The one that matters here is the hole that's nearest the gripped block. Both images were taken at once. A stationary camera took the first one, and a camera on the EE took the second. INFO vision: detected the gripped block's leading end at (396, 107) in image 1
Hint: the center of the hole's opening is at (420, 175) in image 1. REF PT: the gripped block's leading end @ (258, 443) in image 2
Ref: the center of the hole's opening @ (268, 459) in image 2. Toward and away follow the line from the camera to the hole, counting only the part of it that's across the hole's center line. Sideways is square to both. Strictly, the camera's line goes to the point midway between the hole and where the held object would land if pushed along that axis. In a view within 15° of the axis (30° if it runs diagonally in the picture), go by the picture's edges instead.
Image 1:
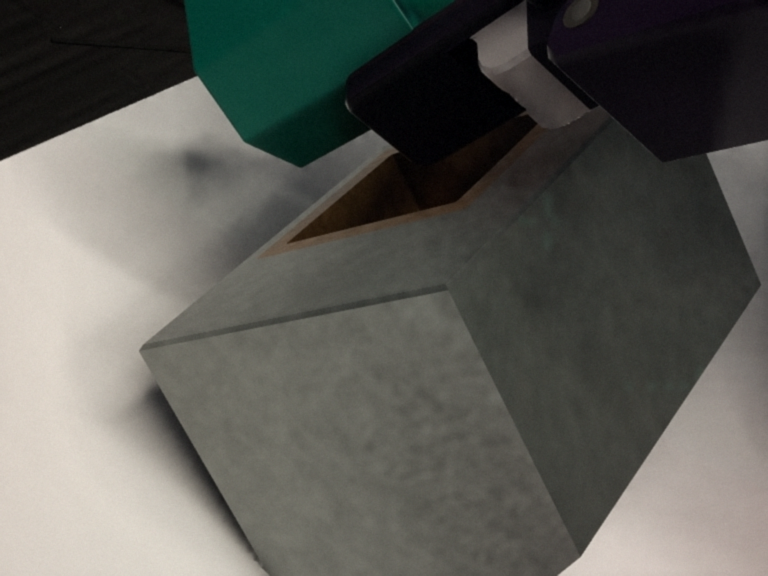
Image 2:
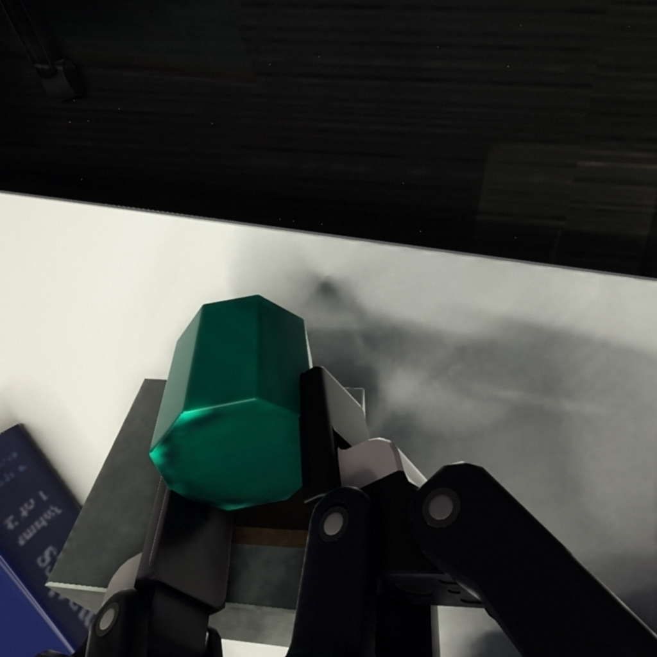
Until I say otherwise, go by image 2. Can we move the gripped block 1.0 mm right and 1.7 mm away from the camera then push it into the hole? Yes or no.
No. Tilt the gripped block's back end 7 deg towards the camera, pivoting on its leading end. Turn it 14 deg clockwise, as seen from its back end. Then make that move, and push it straight in.
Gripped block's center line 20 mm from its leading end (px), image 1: (335, 14)
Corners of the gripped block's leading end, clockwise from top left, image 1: (331, 134), (498, 40), (471, 76), (296, 173)
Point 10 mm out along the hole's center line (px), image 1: (397, 128)
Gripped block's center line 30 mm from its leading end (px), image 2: (232, 369)
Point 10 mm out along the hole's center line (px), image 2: (262, 443)
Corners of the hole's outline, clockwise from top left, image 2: (226, 401), (338, 406), (322, 534), (187, 521)
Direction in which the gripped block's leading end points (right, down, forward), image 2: [0.13, 0.77, 0.63]
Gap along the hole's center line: 13.8 mm
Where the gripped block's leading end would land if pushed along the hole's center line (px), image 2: (267, 465)
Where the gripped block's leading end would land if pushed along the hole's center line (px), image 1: (428, 173)
